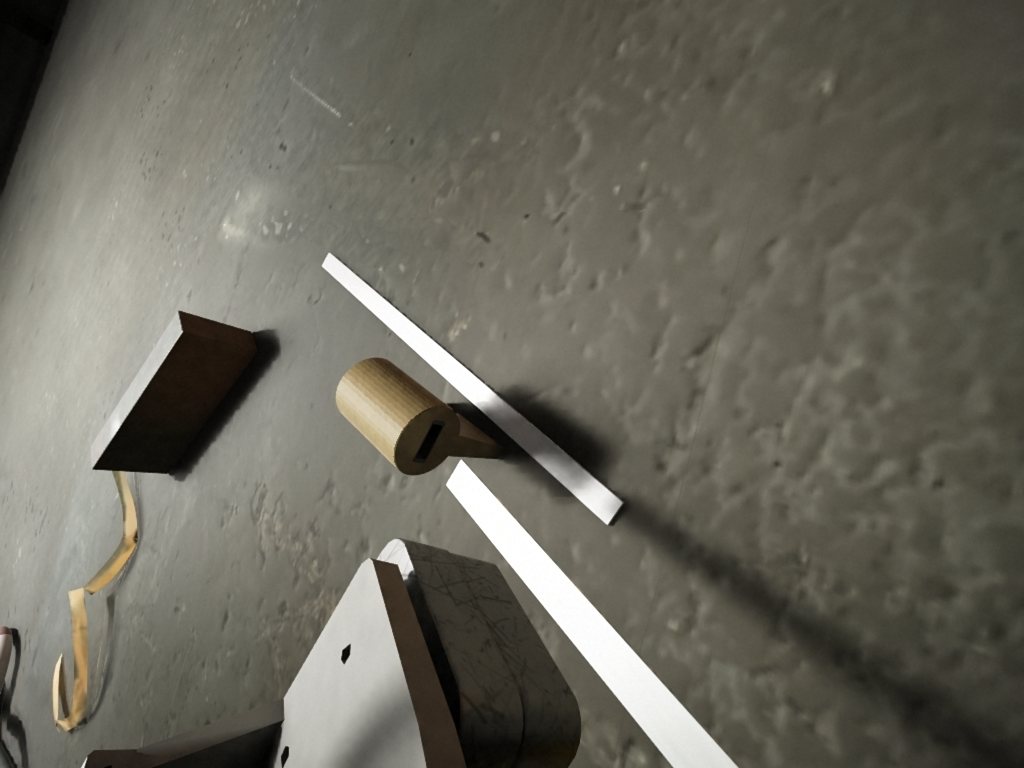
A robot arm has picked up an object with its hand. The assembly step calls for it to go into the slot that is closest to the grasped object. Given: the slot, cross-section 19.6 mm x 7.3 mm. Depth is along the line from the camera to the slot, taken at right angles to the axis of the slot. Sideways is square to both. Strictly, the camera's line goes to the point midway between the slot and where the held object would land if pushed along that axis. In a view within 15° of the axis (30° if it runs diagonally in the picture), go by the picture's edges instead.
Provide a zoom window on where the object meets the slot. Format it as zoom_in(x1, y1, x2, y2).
zoom_in(380, 380, 520, 520)
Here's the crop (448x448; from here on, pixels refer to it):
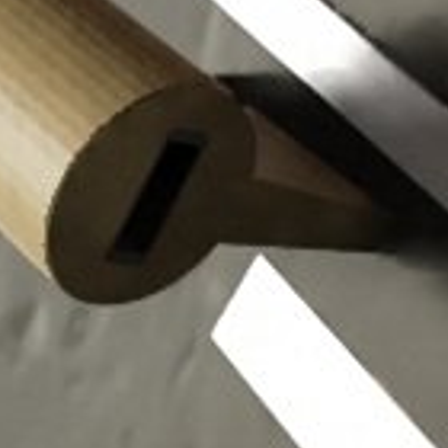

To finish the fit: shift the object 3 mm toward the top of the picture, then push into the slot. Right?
Not yet. Swing the object's back end 5 degrees toward the top of the picture and 9 degrees to the far side, pivoting on its leading end. Then make that move, and guide it straight in.
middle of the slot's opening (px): (157, 198)
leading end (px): (240, 296)
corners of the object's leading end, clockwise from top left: (260, 254), (269, 257), (221, 338), (211, 336)
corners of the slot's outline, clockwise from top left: (169, 139), (202, 146), (145, 255), (111, 250)
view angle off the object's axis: 46 degrees
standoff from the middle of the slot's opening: 25 mm
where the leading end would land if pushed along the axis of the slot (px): (143, 210)
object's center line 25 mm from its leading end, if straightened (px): (352, 396)
